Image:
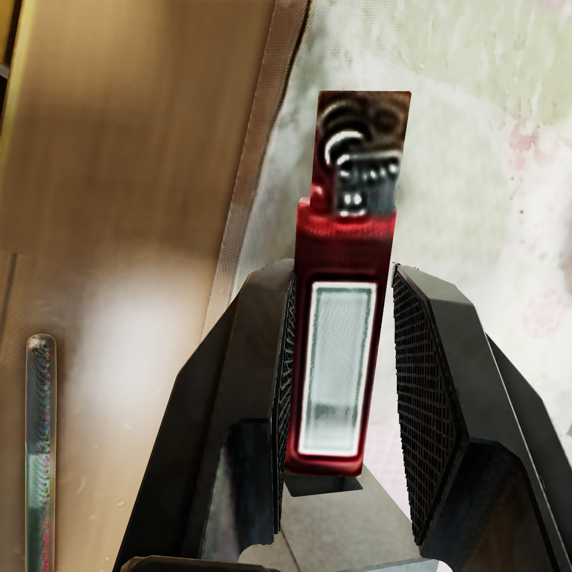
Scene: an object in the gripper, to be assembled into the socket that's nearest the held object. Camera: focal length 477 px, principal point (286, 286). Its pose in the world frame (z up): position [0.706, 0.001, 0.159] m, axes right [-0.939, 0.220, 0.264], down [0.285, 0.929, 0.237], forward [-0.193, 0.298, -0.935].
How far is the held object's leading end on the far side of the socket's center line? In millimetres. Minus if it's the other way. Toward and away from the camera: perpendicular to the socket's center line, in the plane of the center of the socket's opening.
-0.3
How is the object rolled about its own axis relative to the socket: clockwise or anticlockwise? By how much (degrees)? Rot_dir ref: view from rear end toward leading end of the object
Clockwise, 22.6°
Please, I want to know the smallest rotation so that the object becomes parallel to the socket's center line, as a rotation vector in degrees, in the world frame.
[8, -3, -8]
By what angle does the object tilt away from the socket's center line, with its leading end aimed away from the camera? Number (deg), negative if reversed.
10.8
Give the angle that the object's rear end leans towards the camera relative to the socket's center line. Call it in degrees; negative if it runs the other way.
10.8
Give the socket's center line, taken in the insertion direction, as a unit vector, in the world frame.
[0.36, 0.93, 0.00]
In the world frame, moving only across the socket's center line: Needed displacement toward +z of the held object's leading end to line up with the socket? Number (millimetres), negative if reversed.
-0.2
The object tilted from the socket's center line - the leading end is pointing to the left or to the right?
Right
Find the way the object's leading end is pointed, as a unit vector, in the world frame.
[0.22, 0.96, -0.14]
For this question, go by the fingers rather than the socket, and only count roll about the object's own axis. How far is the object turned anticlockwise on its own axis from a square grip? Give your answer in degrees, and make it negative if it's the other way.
-0.2
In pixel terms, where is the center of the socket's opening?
(320, 480)
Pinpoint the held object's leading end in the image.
(322, 465)
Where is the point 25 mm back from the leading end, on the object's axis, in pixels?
(328, 380)
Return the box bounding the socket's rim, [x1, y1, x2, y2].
[278, 464, 364, 497]
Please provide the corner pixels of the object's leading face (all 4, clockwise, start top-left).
(286, 448), (358, 454), (361, 483), (283, 476)
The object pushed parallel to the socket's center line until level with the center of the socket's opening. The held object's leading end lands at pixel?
(319, 480)
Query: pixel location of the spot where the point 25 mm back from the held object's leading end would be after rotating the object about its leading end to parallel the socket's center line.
(337, 372)
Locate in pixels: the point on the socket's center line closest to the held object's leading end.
(323, 464)
